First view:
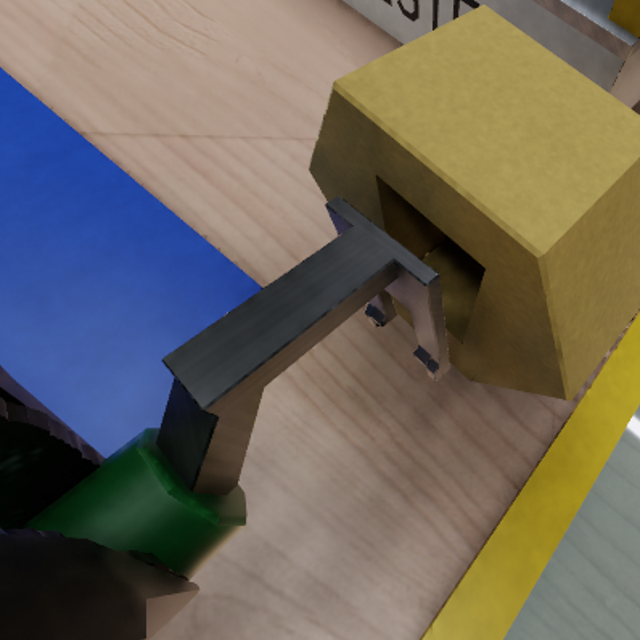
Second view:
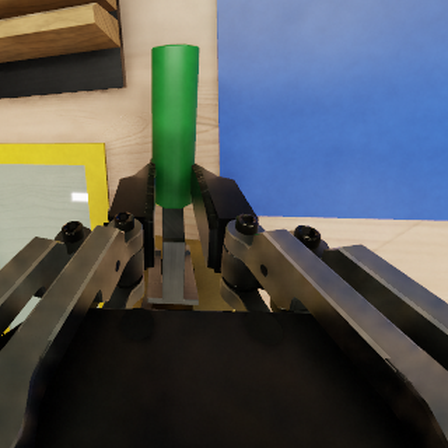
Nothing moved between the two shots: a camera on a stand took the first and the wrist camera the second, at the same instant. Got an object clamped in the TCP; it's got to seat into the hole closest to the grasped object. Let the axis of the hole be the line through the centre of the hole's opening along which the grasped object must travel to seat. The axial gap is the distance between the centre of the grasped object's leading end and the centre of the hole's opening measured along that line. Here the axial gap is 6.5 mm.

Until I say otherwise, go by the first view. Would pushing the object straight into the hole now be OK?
Not yet. Roll the object 9° clockwise, as seen from its tail end. Then push it straight in.
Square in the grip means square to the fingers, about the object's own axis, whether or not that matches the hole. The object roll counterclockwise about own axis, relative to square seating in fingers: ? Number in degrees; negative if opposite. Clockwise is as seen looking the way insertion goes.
0
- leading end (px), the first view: (404, 296)
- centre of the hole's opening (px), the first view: (428, 276)
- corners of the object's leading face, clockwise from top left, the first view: (338, 194), (440, 274), (451, 368), (384, 309)
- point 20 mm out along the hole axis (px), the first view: (352, 342)
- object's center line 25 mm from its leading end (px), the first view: (299, 386)
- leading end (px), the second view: (170, 273)
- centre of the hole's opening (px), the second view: (170, 284)
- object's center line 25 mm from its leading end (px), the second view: (171, 232)
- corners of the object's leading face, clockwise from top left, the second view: (149, 249), (188, 251), (198, 305), (147, 303)
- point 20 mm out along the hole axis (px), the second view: (171, 252)
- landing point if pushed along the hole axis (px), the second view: (170, 284)
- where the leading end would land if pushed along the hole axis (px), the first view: (427, 276)
